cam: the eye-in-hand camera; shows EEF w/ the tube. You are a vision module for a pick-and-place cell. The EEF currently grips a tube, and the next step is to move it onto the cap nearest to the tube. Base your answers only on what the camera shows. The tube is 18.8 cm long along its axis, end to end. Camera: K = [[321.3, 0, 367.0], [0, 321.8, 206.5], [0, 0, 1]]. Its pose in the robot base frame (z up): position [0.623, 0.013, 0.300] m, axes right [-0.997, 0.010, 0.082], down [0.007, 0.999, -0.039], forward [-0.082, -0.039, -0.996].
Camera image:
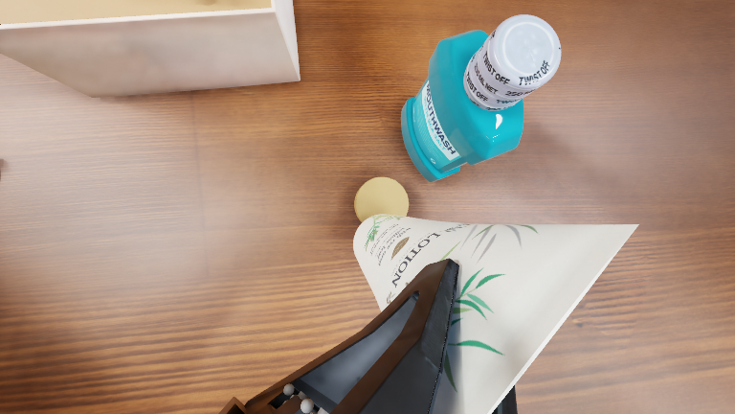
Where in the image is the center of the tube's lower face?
(382, 243)
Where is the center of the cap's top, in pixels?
(382, 203)
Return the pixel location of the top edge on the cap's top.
(382, 176)
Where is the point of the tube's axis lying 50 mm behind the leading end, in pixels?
(398, 253)
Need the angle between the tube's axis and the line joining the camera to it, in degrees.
14 deg
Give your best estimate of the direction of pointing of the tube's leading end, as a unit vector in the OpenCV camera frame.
[-0.16, -0.02, 0.99]
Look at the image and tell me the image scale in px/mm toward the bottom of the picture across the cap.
1.2
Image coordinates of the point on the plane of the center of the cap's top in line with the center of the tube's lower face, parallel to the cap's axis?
(380, 242)
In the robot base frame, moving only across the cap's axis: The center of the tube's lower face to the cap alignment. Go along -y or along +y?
-y
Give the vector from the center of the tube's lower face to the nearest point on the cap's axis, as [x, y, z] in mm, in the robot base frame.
[-2.4, -33.3, 0.0]
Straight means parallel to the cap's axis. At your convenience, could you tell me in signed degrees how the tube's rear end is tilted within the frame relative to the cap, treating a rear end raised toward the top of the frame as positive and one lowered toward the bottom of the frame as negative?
-4°
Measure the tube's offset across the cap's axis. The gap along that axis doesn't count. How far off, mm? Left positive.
2 mm
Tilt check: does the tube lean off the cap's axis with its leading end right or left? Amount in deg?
left, 5 deg
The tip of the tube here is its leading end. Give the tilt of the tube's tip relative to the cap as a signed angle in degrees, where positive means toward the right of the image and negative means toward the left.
-5°
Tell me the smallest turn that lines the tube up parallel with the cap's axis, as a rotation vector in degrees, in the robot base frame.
[4, 5, 0]
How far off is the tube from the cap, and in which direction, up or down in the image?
33 mm down
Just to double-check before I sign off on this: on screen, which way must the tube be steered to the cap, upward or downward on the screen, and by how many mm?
Upward, 33 mm
